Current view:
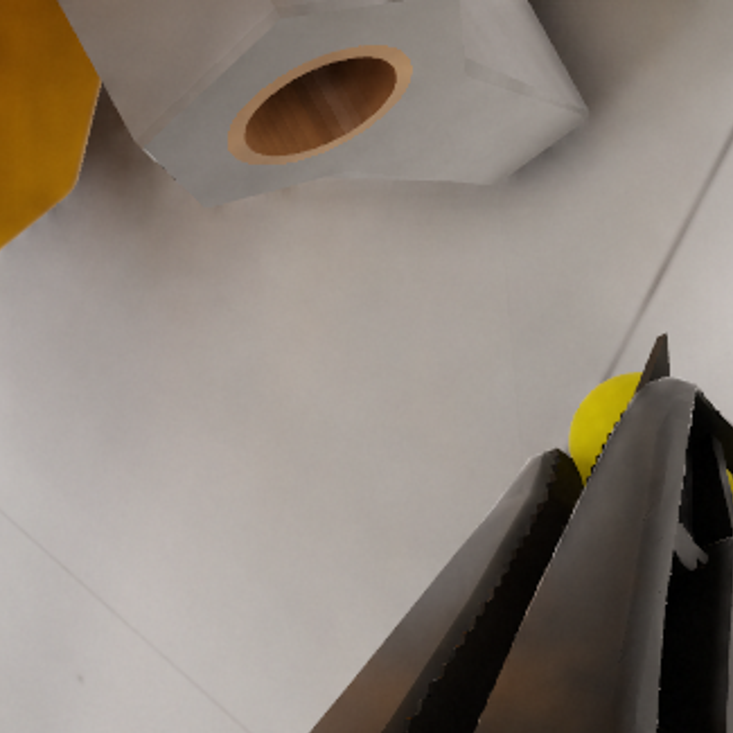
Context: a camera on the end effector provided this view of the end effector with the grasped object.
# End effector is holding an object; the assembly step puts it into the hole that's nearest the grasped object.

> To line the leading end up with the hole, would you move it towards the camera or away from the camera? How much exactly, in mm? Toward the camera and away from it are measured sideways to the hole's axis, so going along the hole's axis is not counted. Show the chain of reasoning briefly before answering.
Leading end at [611, 377], hole at [322, 109]
Gap along the axis ≈ 27.8 mm
Pushed straight in, it lands at [433, 55]
Its miss has a component of 6.3 px away from the camera
Scale that way ≈ 5.83 px/mm
Offset = 6.3 / 5.83 = 1.1 mm
So: towards, 1.1 mm
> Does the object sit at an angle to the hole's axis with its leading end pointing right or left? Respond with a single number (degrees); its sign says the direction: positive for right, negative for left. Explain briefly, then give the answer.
Leading end at [611, 377]
10 mm back along its center line: [664, 501]
If it were straight, that would be at [676, 495]
The difference has a component of 13.8 px left
At about 13.4 px/mm, that's 13.8 / 13.4 = 1.0 mm
Its back end leans asin(1.0 / 10) = 6° that way, so its leading end points right
So: +6
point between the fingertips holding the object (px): [645, 465]
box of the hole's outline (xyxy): [244, 57, 396, 156]
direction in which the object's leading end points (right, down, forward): [-0.39, -0.92, 0.03]
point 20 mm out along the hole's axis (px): [452, 345]
